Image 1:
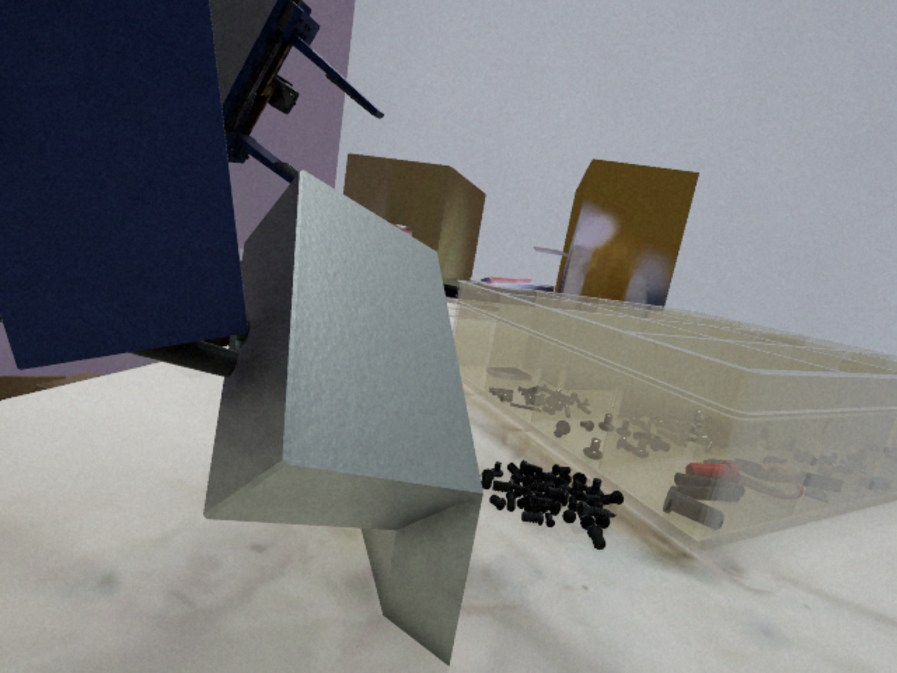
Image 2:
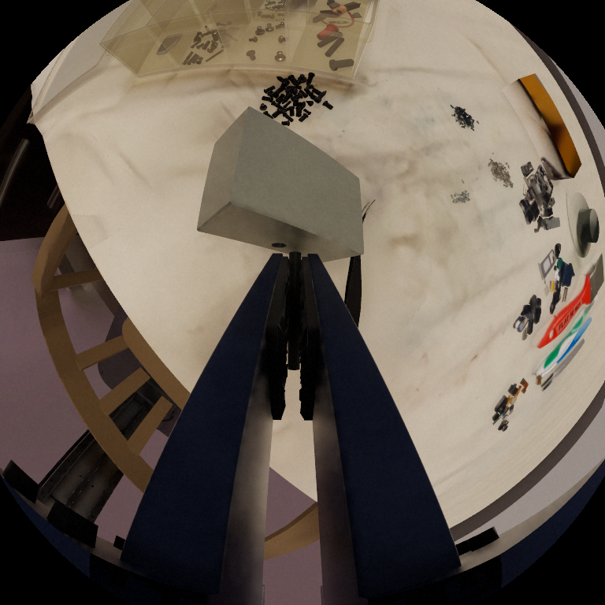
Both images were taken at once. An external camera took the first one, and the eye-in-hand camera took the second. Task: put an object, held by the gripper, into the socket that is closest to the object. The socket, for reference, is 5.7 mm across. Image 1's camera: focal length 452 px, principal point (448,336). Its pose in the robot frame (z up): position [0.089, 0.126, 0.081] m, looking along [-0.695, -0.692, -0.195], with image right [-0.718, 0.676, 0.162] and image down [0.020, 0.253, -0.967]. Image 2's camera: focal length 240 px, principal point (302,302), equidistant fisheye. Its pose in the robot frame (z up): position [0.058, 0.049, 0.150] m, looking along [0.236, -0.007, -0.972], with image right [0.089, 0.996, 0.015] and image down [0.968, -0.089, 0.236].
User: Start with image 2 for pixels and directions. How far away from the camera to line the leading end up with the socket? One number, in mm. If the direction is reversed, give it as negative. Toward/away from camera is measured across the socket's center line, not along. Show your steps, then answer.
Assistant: Image 2: leading end at (295,253), socket at (278,245)
Image 1: leading end at (231,364), socket at (242,334)
Let g be the gap along the axis, d the offset away from image 2's camera, and s the offset to the right in image 2
s ≈ 6.4 mm
In image 2 it looks 2.8 mm out along the axis: 0.95 g + 0.32 d - 0.01 s = 2.8
In image 1 it looks 5.4 mm across the axis (down is positive): 0.98 d + 0.21 s = 5.4
Solving: g = 1.6 mm, d = 4.1 mm
So: -4.1

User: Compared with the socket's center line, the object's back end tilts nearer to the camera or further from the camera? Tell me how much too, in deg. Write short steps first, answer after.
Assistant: If it were straight, the object would be seen about 73° from end-on
It's seen about 74° from end-on
Its back end leans 74 - 73 = 1° further from the camera, so its leading end points nearer to the camera
So: Further, 1°

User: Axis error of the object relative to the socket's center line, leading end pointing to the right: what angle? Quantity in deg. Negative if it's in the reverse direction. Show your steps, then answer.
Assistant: Leading end at (295,253)
30 mm back along its center line: (294,330)
If it were straight, that would be at (293,330)
The difference has a component of 1.0 px to the right
At about 2.63 px/mm, that's 1.0 / 2.63 = 0.4 mm
Its back end leans asin(0.4 / 30) = 1° that way, so its leading end points to the left
So: -1
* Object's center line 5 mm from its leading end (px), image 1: (200,356)
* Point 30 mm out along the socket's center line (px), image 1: (35,267)
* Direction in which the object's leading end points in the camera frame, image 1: [0.70, 0.31, 0.65]
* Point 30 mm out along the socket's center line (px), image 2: (275,325)
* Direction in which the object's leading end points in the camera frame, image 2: [0.01, -1.00, 0.08]
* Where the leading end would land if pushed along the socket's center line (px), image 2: (295,249)
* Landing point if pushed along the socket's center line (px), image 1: (240,366)

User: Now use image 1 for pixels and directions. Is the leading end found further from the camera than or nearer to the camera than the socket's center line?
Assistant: Nearer

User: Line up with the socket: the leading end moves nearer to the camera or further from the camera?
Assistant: Further
